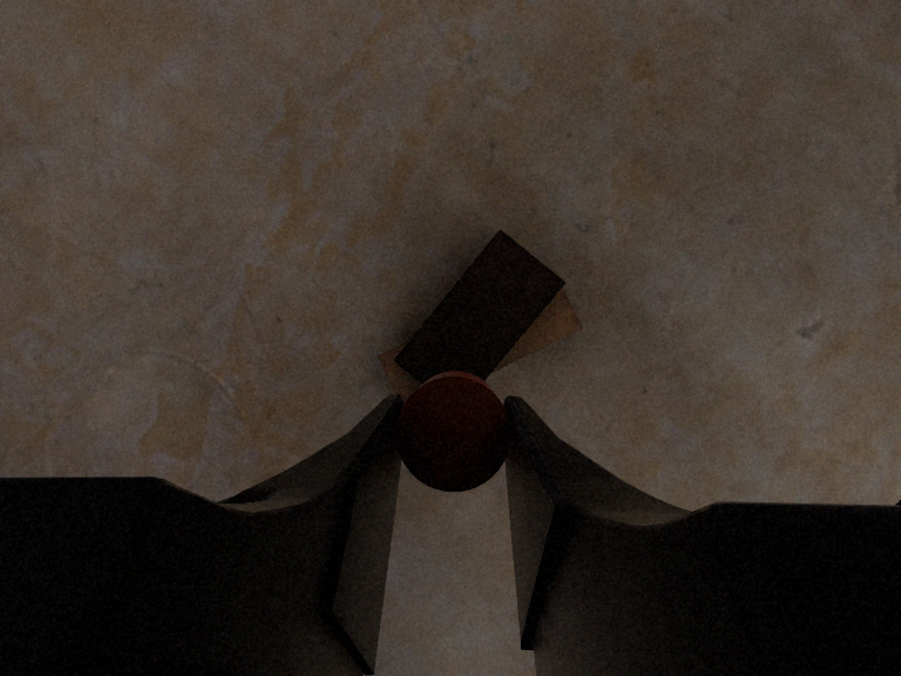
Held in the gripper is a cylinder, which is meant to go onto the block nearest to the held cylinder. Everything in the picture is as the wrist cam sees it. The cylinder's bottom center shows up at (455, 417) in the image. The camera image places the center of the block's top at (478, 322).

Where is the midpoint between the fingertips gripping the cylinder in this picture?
(454, 392)
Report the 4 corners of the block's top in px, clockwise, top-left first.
(500, 228), (567, 282), (457, 414), (392, 360)
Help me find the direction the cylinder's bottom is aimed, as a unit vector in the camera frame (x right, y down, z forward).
[0.03, 0.01, 1.00]
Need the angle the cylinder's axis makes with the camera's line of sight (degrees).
8°
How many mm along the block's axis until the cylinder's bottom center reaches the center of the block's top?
Hard to tell when looking along the axis: about 10 to 29 mm. A side view would settle it.
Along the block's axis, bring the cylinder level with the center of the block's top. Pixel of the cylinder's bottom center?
(457, 407)
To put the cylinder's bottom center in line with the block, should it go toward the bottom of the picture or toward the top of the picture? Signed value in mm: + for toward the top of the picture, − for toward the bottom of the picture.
30.4
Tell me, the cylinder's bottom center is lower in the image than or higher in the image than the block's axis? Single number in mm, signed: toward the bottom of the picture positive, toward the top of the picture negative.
30.4
